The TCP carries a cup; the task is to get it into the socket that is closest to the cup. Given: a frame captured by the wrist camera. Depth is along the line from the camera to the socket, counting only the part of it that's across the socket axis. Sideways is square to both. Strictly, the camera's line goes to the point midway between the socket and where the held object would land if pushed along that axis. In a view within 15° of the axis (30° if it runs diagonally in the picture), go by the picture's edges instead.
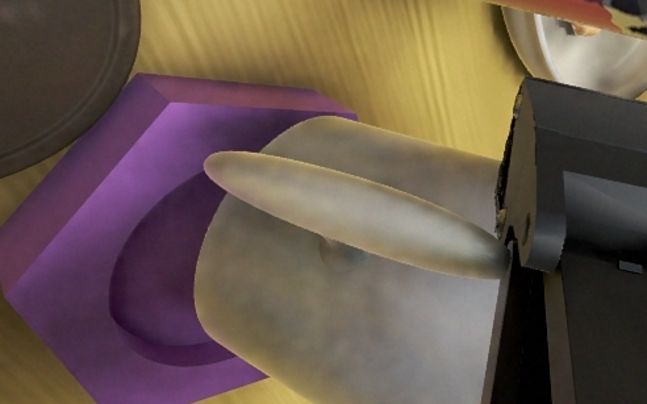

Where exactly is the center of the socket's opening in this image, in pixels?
(246,260)
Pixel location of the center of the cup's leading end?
(293,225)
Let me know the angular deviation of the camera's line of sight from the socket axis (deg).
40
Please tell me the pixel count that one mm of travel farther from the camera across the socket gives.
2.3
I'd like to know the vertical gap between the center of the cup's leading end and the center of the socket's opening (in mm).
15.0
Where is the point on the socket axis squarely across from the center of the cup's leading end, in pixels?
(265,282)
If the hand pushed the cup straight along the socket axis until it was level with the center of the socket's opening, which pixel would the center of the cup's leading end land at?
(272,206)
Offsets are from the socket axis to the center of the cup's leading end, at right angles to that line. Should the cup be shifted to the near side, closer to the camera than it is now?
No
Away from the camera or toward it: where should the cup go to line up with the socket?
Away from it
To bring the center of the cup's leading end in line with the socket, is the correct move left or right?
Left
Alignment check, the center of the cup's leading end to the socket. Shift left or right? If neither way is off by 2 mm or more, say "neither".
Left
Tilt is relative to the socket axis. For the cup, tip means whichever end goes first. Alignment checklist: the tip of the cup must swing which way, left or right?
right
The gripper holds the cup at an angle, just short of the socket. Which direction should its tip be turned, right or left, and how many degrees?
Right, 16 degrees
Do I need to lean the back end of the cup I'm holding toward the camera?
Yes.
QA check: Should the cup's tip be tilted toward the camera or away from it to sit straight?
The tip should be tilted 14° away from the camera.
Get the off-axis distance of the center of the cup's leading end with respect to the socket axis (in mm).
20.5
